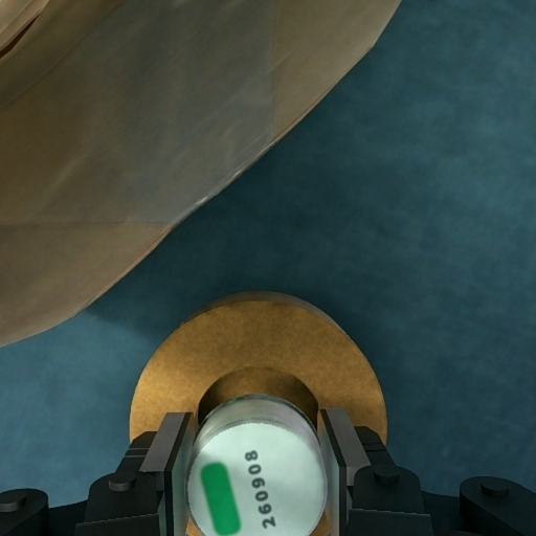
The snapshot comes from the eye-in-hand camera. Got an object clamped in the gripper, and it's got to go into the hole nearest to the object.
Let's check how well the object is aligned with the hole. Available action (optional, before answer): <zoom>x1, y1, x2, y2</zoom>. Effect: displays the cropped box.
<zoom>100, 256, 380, 536</zoom>
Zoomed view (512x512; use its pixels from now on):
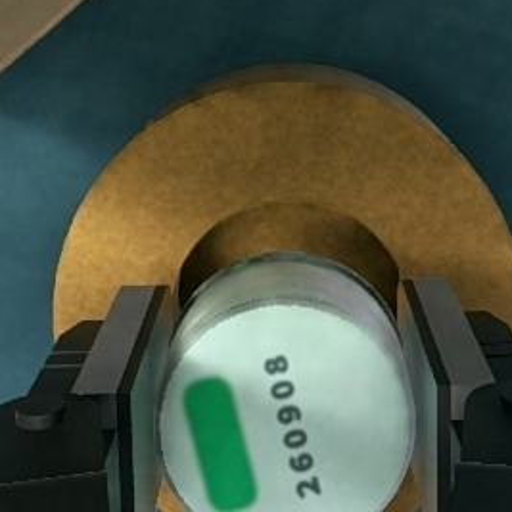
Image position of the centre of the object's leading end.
(286, 368)
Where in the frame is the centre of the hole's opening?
(289, 317)
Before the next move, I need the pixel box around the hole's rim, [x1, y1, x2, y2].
[170, 199, 408, 434]
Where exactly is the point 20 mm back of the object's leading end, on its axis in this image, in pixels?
(284, 428)
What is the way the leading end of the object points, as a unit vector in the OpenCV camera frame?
[-0.01, -0.04, 1.00]
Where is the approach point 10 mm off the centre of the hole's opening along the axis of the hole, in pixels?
(288, 340)
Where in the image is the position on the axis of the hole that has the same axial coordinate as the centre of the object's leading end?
(288, 348)
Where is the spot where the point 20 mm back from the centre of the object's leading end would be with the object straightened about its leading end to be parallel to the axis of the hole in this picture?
(284, 430)
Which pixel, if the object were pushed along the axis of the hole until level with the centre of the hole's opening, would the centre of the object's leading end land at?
(286, 336)
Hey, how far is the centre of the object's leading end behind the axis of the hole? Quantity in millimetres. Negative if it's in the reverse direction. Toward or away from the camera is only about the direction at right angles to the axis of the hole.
2.9
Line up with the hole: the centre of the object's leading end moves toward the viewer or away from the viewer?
Toward
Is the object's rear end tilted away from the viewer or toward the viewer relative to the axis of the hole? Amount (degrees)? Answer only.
Toward, 1 deg
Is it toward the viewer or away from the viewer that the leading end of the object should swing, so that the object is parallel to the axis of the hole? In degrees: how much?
Toward, 1 deg
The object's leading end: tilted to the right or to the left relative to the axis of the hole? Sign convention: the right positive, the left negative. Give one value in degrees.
0
